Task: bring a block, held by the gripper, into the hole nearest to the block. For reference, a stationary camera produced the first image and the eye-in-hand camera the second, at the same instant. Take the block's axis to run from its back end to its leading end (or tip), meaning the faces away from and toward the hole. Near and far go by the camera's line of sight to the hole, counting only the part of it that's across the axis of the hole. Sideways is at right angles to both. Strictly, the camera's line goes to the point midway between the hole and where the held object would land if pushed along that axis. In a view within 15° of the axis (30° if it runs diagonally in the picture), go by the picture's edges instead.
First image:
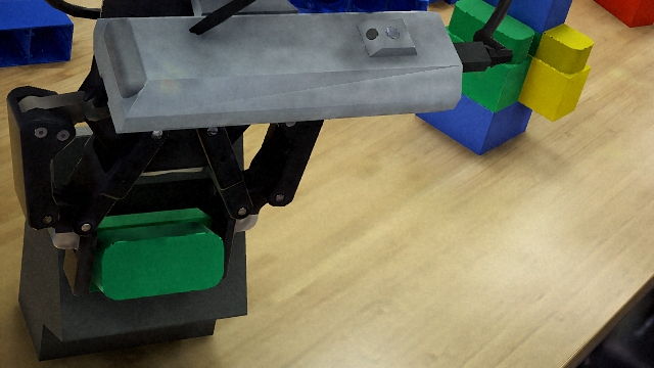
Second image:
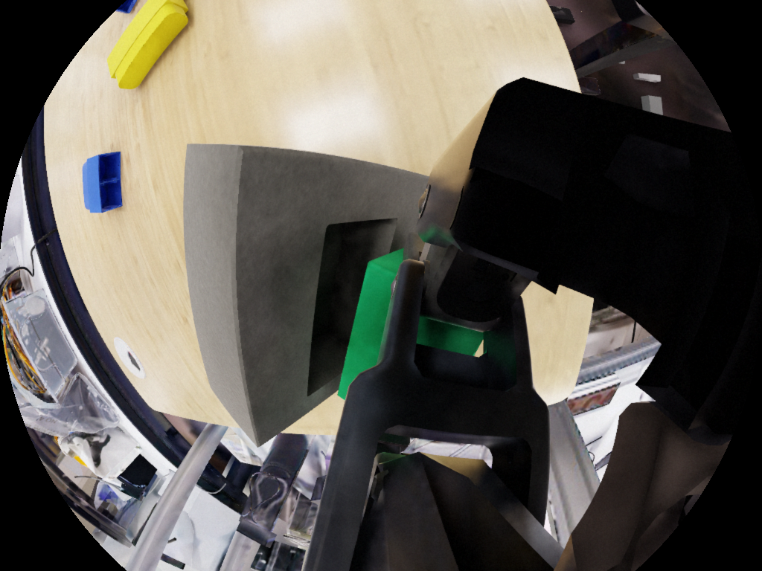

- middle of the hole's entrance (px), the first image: [150, 219]
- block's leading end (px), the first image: [138, 243]
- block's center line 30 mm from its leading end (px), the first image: [157, 260]
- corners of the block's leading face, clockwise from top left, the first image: [74, 219], [198, 207], [198, 267], [76, 281]
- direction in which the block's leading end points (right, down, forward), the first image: [-0.44, -0.22, 0.87]
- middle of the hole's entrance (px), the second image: [349, 312]
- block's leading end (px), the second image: [371, 325]
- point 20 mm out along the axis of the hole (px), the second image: [395, 340]
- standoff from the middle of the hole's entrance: 4 mm
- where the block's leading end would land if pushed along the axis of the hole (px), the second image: [363, 320]
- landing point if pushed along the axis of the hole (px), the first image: [135, 242]
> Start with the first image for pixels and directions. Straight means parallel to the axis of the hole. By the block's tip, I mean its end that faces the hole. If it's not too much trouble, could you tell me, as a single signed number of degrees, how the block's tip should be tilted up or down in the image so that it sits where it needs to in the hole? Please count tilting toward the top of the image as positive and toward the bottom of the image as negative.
-4°
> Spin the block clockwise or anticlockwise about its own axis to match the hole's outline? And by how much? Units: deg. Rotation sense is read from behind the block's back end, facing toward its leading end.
0°
